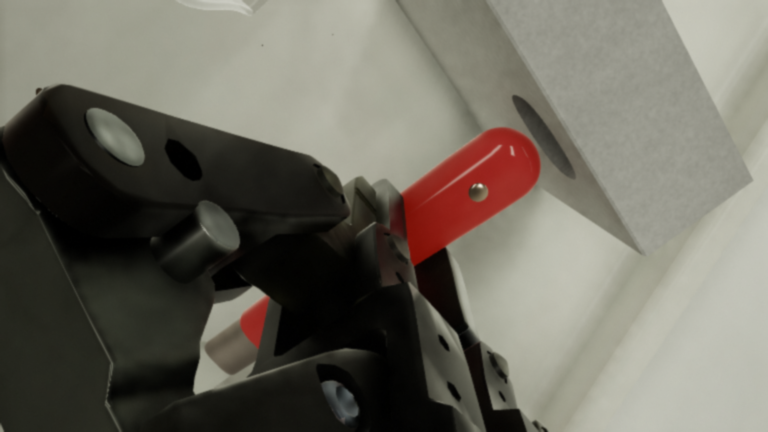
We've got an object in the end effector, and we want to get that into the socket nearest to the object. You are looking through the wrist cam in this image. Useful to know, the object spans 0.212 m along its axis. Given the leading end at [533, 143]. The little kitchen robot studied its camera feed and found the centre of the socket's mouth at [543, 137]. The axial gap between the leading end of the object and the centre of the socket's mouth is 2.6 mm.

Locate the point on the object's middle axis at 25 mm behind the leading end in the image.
[445, 203]
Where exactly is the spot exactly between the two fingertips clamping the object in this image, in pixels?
[385, 244]
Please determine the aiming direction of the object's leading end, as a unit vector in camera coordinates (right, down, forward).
[0.80, -0.56, -0.24]
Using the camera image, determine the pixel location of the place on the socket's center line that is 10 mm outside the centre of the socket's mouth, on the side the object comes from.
[508, 163]
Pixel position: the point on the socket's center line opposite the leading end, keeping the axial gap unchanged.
[534, 144]
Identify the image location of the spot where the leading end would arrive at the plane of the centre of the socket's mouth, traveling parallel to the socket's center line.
[542, 137]
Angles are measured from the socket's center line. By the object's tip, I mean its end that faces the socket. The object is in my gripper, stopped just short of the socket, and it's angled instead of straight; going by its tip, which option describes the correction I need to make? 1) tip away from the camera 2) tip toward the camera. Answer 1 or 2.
1
